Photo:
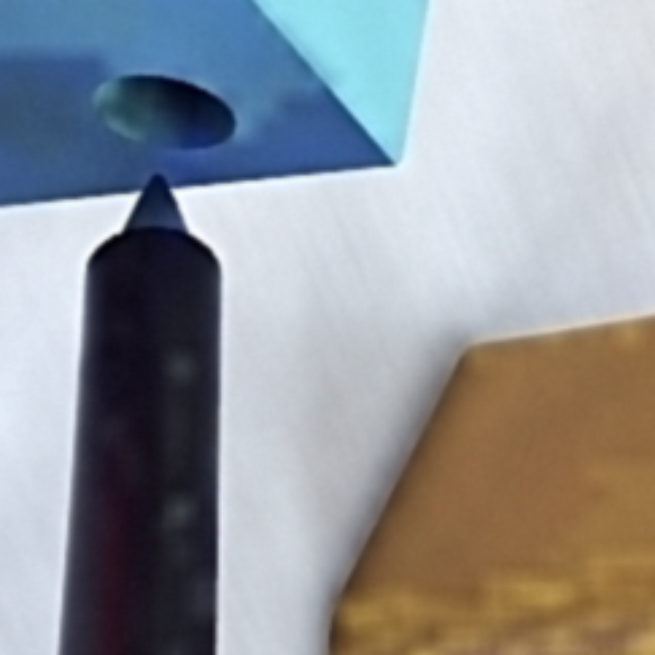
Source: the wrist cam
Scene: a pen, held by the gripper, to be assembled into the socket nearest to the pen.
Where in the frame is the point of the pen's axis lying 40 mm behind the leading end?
[139, 594]
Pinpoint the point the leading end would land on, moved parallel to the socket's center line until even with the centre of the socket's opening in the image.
[159, 169]
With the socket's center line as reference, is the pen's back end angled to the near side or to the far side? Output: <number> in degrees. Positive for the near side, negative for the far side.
+22
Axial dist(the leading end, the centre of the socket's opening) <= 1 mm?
Yes
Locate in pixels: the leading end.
[157, 178]
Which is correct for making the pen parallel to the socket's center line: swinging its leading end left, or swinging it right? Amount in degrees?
Right, 7 degrees
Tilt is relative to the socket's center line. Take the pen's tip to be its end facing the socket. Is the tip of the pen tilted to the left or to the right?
The tip is tilted to the left.
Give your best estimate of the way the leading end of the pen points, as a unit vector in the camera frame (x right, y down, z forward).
[-0.08, -0.58, 0.81]
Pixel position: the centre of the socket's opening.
[164, 113]
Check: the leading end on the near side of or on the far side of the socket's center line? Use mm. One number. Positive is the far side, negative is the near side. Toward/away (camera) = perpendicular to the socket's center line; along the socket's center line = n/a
+8.9
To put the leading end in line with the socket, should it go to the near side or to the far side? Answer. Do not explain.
Near side
